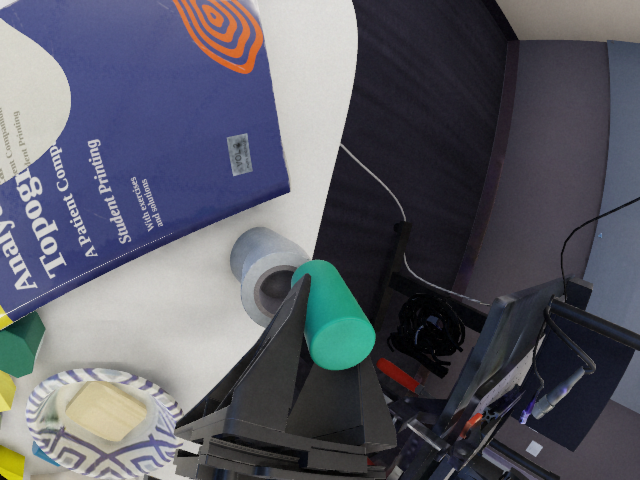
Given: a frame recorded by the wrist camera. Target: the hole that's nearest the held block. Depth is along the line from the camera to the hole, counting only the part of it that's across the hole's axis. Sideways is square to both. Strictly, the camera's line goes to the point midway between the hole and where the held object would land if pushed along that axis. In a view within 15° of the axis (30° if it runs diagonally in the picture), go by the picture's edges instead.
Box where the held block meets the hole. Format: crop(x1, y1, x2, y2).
crop(240, 220, 410, 390)
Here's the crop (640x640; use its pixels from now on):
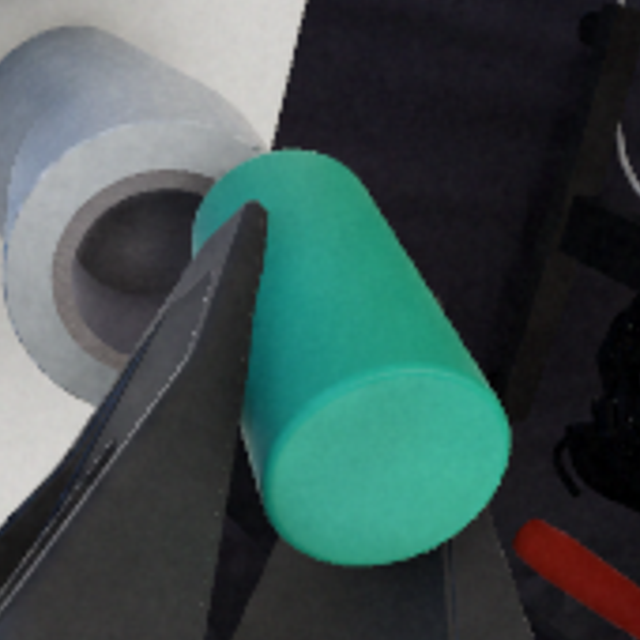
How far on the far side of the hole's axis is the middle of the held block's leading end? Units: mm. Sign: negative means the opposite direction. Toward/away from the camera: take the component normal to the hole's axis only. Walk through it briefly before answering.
Leading end at (282, 232), hole at (164, 277)
Gap along the axis ≈ 10.9 mm
Pushed straight in, it lands at (269, 211)
Its miss has a component of 17.1 px toward the camera
Scale that way ≈ 5.61 px/mm
Offset = 17.1 / 5.61 = 3.0 mm
Answer: -3.0
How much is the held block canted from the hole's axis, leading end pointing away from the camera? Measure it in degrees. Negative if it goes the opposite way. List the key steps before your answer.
If it were straight, the held block would be seen about 22° from end-on
It's seen about 29° from end-on
Its back end leans 29 - 22 = 7° away from the camera, so its leading end points toward the camera
Answer: -7
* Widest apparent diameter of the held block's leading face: 185 px
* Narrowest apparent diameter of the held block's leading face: 160 px
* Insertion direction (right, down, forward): [-0.22, -0.19, 0.96]
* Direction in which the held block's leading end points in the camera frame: [-0.22, -0.32, 0.92]
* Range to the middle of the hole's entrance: 18.9 cm
